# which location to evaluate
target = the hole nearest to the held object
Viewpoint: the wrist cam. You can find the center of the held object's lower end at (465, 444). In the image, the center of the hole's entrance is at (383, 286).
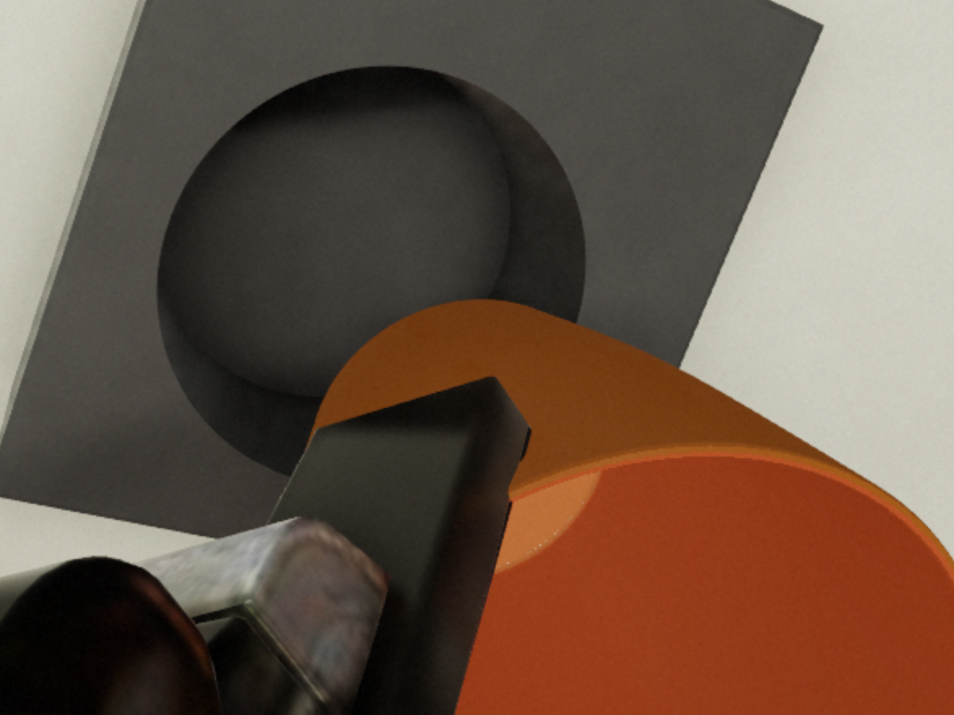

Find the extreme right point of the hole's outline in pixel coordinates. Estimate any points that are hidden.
(586, 267)
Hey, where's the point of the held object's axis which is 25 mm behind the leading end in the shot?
(503, 522)
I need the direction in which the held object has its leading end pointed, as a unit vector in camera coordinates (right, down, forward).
[-0.22, -0.28, 0.93]
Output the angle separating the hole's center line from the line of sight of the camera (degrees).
21
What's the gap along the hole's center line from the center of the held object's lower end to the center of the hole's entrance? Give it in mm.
3.5 mm
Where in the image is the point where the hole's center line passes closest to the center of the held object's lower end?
(388, 293)
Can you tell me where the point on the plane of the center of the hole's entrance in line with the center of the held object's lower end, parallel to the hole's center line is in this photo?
(459, 435)
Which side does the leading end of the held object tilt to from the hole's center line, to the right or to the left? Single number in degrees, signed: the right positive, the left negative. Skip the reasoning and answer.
4
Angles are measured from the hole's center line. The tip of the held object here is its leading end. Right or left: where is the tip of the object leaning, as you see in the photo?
right
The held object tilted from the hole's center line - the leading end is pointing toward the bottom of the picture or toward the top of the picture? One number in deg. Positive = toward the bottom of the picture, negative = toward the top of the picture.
-1
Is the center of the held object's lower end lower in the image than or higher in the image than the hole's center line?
lower
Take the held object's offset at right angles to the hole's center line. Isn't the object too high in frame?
No
